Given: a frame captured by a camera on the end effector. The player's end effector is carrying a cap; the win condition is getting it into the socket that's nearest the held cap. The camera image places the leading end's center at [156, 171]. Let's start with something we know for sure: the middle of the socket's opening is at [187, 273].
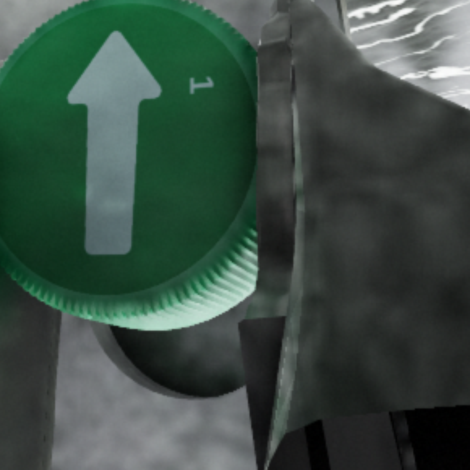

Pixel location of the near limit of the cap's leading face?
[296, 228]
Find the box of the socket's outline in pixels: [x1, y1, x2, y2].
[82, 159, 302, 399]
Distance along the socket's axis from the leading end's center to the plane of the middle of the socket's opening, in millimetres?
40.4 mm
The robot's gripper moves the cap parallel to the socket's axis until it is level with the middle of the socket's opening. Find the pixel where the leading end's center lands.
[245, 225]
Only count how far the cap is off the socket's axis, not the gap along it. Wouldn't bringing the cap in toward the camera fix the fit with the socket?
No
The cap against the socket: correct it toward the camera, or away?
away
